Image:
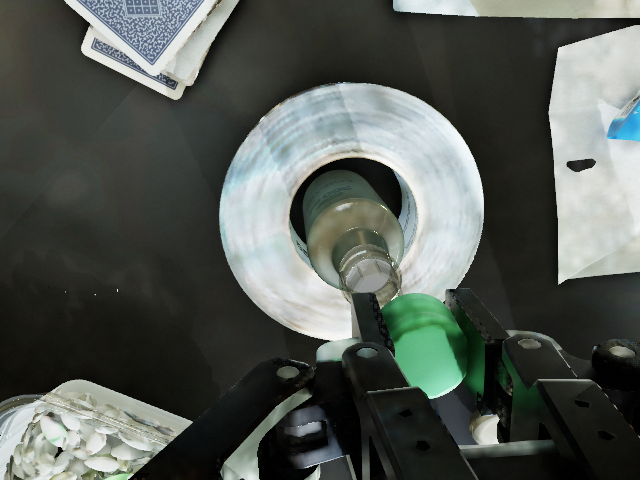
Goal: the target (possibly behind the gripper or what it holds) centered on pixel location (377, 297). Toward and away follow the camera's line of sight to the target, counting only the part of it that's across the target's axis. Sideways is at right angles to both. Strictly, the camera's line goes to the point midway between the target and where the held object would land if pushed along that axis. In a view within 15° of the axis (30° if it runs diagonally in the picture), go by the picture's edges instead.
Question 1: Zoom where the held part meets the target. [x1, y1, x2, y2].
[310, 200, 530, 420]
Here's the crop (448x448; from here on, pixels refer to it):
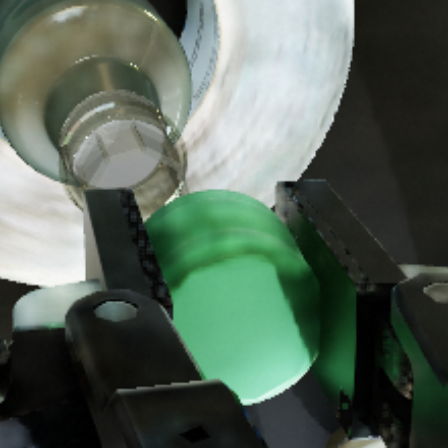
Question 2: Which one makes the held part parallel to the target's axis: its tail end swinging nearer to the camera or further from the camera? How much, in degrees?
Nearer, 3°
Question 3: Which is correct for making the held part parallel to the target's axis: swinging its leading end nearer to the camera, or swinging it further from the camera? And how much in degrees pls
Further, 3°
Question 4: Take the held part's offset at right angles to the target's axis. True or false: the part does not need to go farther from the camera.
False
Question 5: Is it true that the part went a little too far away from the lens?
No
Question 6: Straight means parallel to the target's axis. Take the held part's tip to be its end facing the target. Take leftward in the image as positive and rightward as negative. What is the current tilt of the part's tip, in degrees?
-2°
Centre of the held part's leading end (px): (209, 264)
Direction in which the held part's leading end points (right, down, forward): [-0.05, -0.33, 0.94]
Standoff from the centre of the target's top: 38.6 mm
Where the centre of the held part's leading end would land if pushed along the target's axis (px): (162, 172)
